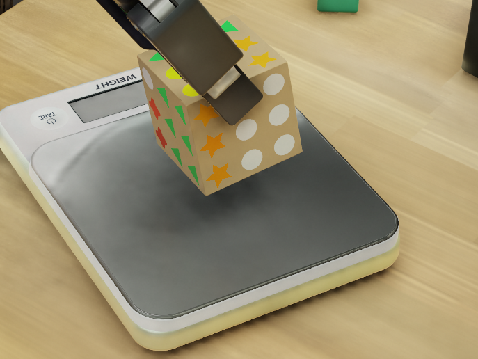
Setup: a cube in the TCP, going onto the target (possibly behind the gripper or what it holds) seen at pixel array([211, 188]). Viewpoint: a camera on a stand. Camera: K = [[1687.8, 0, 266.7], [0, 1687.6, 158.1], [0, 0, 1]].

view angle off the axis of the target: 50°

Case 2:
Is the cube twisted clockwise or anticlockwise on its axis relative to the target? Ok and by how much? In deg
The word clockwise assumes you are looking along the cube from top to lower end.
0°

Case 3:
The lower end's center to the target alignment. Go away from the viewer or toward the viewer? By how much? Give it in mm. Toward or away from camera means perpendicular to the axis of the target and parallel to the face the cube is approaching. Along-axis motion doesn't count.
0.2 mm away
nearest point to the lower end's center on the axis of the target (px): (211, 147)
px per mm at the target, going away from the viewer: 1.2
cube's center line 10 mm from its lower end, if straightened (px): (229, 132)

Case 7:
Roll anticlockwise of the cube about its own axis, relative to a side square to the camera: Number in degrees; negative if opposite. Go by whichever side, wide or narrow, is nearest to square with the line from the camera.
21
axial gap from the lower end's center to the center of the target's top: 27.0 mm
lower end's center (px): (228, 148)

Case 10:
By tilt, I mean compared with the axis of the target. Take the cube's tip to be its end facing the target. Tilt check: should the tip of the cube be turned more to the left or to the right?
left

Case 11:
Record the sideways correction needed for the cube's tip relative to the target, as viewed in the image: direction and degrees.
Left, 10°

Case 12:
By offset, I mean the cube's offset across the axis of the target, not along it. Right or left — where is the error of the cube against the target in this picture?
Right

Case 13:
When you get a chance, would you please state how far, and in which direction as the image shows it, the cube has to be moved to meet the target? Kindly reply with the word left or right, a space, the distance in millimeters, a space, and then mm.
left 8.7 mm
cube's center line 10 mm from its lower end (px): (225, 132)
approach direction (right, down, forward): [-0.03, 0.78, 0.63]
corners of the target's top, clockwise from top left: (18, 149), (265, 72), (413, 229), (146, 328)
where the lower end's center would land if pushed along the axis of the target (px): (228, 188)
